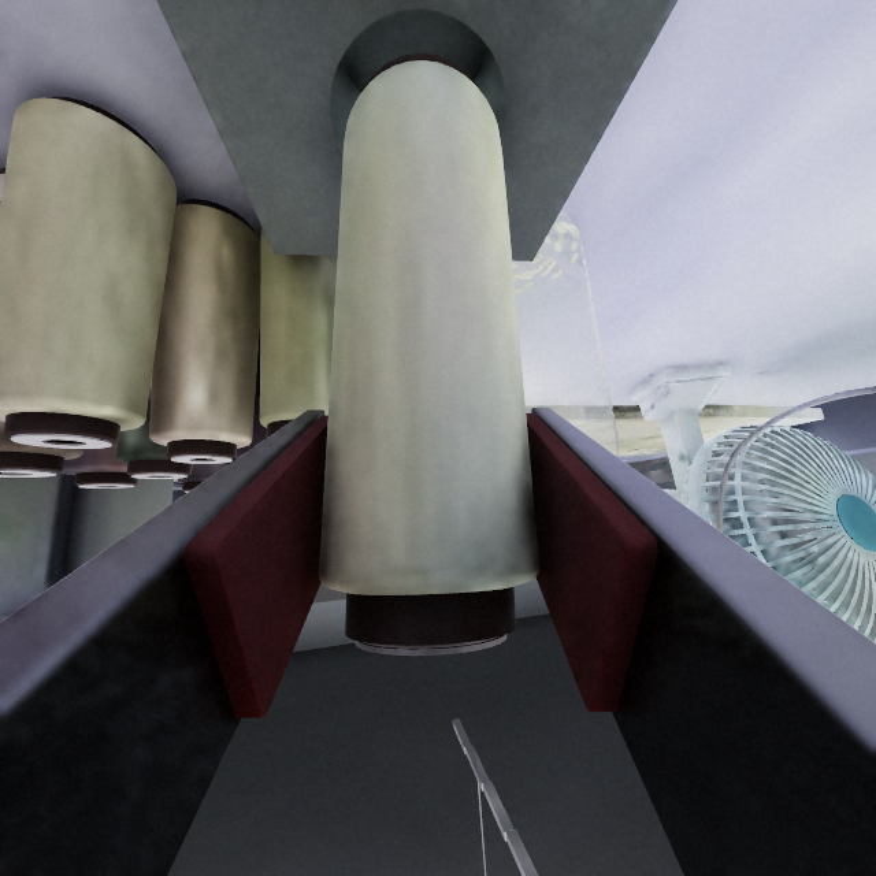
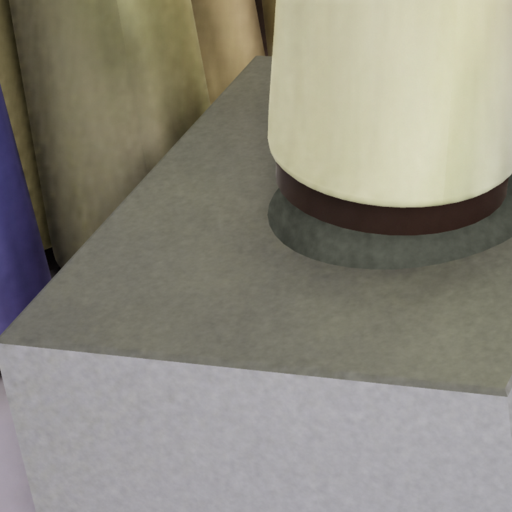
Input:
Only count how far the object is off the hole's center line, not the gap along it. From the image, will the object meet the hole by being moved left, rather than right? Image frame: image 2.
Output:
No
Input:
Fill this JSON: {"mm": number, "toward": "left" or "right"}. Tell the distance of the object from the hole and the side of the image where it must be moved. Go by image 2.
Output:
{"mm": 2, "toward": "right"}
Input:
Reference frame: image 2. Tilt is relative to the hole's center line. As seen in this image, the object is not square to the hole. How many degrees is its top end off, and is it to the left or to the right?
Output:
9.2 degrees, to the right
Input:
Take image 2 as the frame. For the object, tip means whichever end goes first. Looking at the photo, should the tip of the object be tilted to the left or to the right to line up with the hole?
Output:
To the right.
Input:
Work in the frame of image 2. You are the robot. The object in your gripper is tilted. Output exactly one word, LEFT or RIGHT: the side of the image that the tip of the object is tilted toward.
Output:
LEFT
